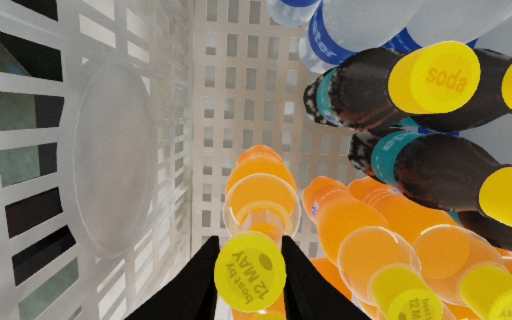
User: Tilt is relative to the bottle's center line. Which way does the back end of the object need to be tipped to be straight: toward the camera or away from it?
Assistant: The back end needs to be tipped away from the camera.
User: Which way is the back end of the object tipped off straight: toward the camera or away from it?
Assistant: The back end is tipped toward the camera.
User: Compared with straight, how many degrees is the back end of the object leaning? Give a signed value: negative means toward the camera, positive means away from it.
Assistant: -21°
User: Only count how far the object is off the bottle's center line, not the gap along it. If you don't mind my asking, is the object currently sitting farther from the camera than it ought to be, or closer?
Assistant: farther
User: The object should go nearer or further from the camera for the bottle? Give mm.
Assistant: Nearer, 5 mm.
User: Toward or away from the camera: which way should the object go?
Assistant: Toward the camera
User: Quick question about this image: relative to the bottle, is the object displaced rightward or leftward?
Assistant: It's displaced leftward.
